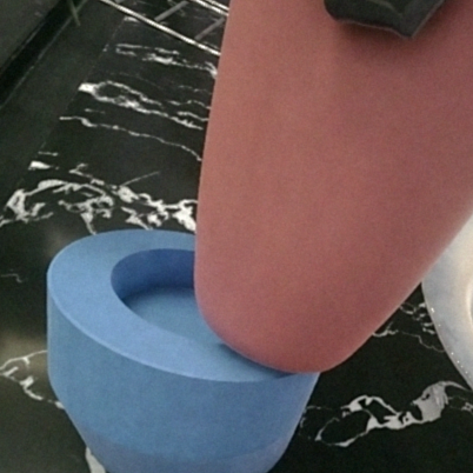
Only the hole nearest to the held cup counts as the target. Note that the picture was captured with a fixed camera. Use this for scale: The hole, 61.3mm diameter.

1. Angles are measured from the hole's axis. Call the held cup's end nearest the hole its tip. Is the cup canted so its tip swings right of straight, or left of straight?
Left
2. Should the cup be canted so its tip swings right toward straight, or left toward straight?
Right
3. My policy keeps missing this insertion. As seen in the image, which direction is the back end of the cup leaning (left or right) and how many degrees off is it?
Right, 5 degrees
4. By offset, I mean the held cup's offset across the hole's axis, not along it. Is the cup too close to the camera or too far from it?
Too close
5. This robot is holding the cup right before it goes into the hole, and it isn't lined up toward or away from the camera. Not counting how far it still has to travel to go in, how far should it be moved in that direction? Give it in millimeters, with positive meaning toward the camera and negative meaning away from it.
-13.1 mm
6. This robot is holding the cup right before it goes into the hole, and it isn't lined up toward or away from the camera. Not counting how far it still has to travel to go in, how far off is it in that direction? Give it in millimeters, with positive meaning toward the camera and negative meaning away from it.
+13.1 mm
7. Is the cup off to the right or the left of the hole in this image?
The right
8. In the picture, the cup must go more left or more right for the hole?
More left
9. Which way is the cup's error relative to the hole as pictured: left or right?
Right
